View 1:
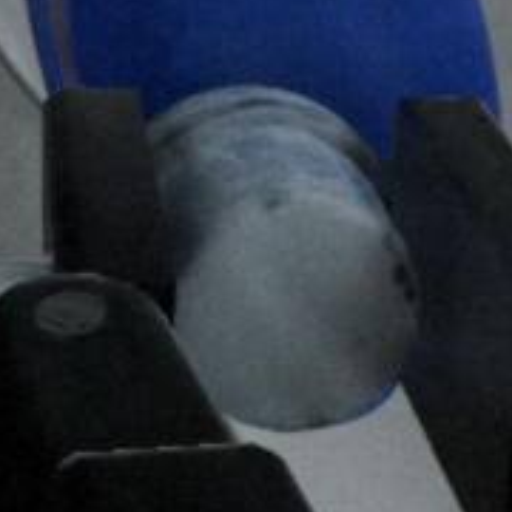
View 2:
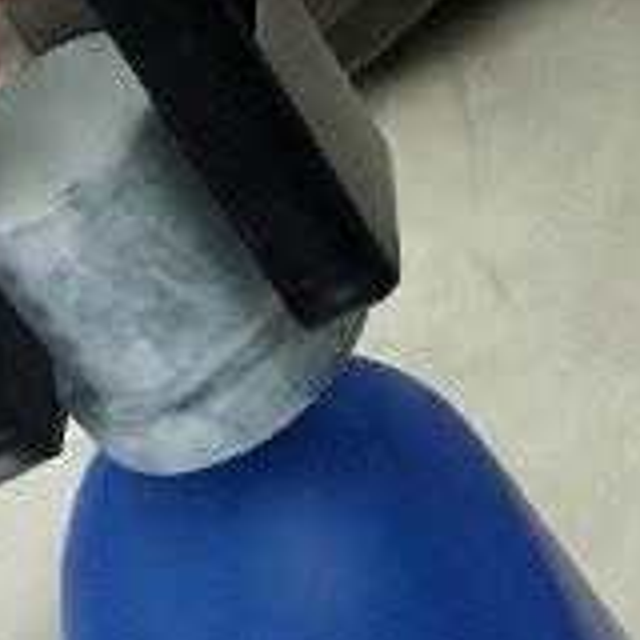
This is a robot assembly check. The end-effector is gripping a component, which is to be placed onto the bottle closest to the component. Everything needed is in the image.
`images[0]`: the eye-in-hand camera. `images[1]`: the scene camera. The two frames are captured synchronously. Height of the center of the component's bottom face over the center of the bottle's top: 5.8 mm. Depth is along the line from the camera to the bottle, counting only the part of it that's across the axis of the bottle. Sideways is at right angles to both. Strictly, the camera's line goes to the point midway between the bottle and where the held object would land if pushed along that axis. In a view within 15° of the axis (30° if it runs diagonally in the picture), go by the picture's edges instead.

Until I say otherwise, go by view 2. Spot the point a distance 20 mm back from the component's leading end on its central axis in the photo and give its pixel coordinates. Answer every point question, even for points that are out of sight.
(82, 166)
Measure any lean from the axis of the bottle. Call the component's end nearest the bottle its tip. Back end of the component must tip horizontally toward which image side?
Right
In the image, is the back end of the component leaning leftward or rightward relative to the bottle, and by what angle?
Leftward, 3.6°
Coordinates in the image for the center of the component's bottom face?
(232, 340)
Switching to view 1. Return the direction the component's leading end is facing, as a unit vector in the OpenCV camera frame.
[-0.04, -0.21, 0.98]
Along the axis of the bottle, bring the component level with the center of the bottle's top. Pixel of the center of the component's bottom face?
(235, 213)
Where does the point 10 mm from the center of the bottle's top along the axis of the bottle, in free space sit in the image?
(337, 206)
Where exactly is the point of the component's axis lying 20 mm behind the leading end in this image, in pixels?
(286, 297)
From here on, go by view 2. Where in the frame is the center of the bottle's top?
(184, 453)
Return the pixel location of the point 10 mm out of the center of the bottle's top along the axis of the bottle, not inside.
(119, 371)
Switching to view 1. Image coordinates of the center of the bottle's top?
(321, 179)
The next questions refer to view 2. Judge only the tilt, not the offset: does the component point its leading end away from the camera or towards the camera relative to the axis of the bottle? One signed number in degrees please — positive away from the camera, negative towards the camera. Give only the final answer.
-2.4
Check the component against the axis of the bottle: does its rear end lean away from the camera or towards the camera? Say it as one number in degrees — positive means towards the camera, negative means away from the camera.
-2.4
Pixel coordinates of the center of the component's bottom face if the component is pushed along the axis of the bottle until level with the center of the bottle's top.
(267, 387)
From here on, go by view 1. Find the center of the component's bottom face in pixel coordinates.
(241, 229)
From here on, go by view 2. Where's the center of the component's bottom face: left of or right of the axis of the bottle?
Right
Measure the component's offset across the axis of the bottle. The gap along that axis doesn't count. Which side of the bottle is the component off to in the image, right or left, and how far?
Right, 8 mm
